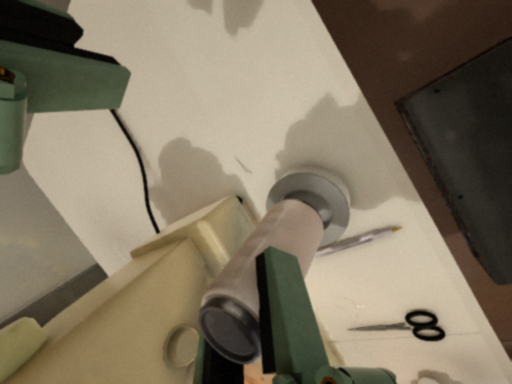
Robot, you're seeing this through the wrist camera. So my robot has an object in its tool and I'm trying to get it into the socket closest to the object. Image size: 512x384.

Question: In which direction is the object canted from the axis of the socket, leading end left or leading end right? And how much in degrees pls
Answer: right, 3 degrees
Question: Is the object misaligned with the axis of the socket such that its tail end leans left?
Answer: yes
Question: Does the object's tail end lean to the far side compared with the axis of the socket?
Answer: no
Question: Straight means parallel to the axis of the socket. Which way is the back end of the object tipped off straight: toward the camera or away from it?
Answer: The back end is tipped toward the camera.
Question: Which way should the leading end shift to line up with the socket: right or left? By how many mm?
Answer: right, 4.2 mm
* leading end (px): (295, 221)
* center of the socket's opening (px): (304, 212)
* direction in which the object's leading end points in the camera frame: [0.42, -0.31, 0.85]
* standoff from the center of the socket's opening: 24.1 mm
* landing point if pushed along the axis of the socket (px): (300, 211)
